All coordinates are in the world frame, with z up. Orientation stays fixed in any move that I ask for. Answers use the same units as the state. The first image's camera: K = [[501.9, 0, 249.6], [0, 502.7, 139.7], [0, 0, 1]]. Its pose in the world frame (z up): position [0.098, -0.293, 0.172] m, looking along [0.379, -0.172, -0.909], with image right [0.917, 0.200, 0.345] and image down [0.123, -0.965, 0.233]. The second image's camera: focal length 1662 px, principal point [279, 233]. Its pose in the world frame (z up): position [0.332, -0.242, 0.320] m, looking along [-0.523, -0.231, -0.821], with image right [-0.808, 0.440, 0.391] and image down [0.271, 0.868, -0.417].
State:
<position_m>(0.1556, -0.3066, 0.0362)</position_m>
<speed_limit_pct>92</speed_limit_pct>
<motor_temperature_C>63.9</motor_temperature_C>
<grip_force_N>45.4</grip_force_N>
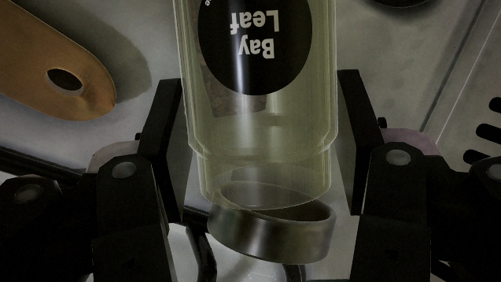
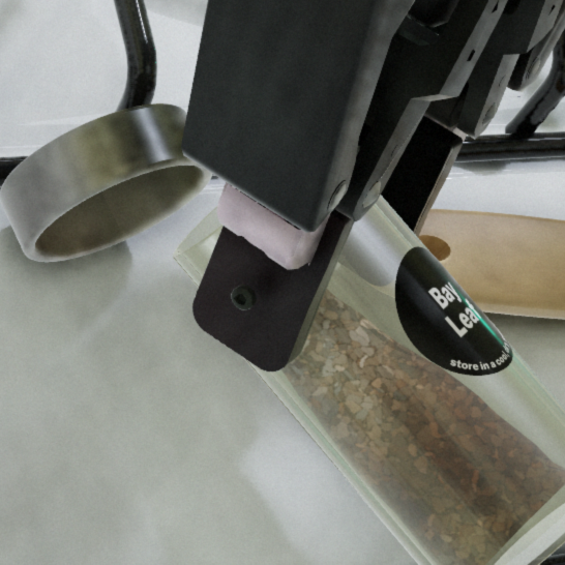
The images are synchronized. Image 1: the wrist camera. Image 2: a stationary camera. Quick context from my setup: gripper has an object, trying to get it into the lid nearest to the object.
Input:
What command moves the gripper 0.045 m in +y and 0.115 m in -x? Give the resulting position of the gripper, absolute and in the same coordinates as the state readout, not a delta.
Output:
(0.0406, -0.2616, 0.0362)
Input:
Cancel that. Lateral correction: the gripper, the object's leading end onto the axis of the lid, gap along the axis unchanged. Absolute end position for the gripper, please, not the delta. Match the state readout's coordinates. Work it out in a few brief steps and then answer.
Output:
Now at (0.1556, -0.3066, 0.0362)
Move by (0.0155, -0.0001, -0.0217)
x: 0.1556 + 0.0155 = 0.1711
y: -0.3066 - 0.0001 = -0.3067
z: 0.0362 - 0.0217 = 0.0145
Answer: (0.1711, -0.3067, 0.0145)
